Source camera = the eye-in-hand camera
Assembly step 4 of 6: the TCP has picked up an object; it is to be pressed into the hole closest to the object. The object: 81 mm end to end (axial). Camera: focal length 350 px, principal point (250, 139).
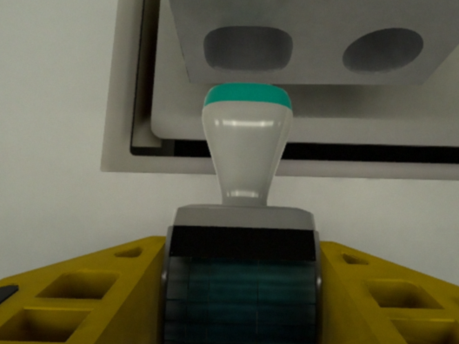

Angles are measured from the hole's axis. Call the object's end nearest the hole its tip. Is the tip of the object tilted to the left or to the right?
The tip is tilted to the right.
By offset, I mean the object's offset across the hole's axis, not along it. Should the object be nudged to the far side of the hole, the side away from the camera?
Yes
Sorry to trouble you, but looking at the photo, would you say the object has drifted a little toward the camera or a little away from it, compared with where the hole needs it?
toward
